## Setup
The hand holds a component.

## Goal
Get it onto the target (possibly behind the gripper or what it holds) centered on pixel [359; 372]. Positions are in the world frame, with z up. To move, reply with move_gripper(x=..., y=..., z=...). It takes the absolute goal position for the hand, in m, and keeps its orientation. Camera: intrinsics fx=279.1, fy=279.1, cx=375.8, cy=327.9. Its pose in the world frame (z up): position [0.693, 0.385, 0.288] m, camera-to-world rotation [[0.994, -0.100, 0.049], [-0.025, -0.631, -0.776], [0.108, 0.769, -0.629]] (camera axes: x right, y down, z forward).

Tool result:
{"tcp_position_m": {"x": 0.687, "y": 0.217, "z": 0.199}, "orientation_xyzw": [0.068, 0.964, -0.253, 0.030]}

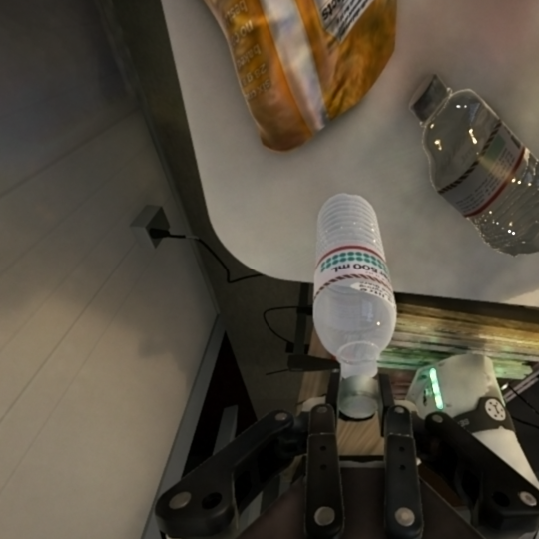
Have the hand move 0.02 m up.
move_gripper(x=0.687, y=0.217, z=0.219)
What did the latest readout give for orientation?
[0.068, 0.964, -0.253, 0.030]
